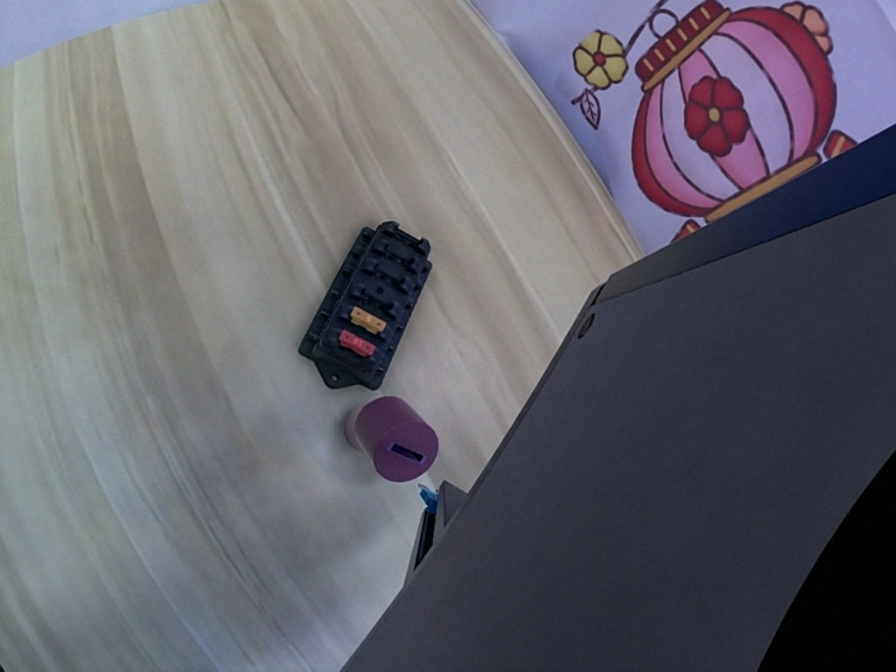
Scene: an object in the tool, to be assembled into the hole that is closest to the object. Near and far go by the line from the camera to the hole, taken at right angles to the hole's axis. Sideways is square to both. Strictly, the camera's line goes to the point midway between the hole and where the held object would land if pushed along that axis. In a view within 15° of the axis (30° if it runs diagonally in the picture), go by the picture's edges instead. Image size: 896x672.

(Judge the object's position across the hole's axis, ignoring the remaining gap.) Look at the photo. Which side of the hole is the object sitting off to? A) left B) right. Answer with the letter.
A

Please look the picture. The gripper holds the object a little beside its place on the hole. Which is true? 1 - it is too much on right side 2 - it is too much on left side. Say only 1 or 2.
2

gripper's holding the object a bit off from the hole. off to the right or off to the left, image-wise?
to the left

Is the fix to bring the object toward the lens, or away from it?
Away from the lens, 1.6 mm.
